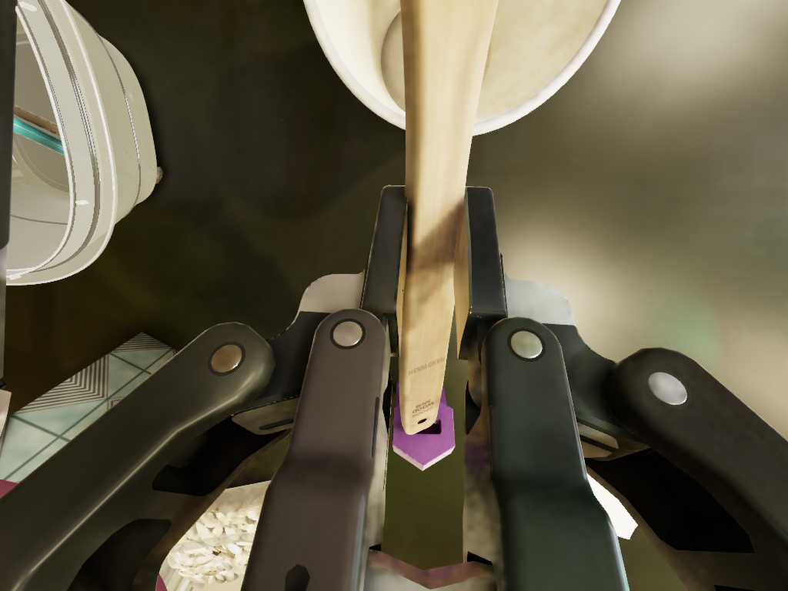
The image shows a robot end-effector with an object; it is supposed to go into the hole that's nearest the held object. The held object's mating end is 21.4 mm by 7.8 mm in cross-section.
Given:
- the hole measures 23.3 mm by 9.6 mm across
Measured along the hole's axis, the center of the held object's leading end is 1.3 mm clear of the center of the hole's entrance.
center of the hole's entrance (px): x=423, y=426
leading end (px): x=418, y=425
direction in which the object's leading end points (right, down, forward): [0.03, 0.62, 0.78]
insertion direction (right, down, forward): [0.04, 0.57, 0.82]
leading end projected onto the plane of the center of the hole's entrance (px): x=418, y=426

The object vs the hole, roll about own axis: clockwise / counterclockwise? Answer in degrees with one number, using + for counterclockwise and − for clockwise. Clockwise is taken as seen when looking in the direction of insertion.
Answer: 25

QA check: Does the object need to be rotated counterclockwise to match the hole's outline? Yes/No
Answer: No

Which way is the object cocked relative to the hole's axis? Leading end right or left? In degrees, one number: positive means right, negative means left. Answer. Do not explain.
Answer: -1

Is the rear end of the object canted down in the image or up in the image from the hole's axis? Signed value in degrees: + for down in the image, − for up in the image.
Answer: -4

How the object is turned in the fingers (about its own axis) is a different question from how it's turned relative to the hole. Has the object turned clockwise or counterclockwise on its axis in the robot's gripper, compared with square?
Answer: counterclockwise

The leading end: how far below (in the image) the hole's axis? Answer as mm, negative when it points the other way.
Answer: 0.1
